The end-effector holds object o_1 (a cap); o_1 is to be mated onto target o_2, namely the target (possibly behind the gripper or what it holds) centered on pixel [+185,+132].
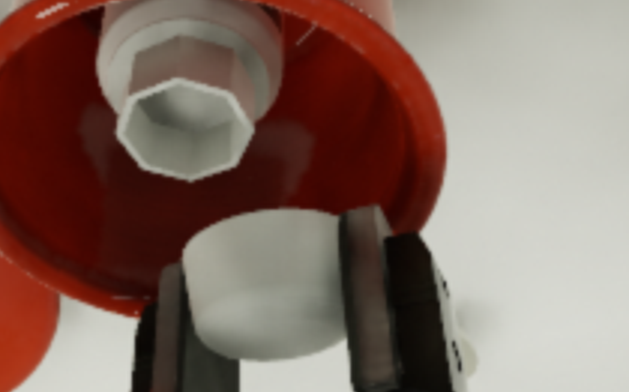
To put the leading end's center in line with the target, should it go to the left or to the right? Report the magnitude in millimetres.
16.5 mm left
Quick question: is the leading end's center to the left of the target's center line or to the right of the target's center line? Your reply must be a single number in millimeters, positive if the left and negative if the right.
-16.5
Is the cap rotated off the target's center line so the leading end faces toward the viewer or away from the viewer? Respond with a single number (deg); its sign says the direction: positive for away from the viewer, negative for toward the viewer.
-12
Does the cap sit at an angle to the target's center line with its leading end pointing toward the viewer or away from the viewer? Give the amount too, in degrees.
12° toward
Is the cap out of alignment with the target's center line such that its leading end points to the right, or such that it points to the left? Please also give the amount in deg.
7° left
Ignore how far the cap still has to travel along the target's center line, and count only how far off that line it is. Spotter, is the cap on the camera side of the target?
No
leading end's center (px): (269, 252)
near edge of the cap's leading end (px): (278, 209)
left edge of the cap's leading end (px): (182, 258)
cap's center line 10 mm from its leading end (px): (275, 302)
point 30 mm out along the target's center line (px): (175, 256)
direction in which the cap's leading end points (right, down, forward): [-0.06, -0.91, 0.40]
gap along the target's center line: 20.9 mm
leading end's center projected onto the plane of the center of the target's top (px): (269, 170)
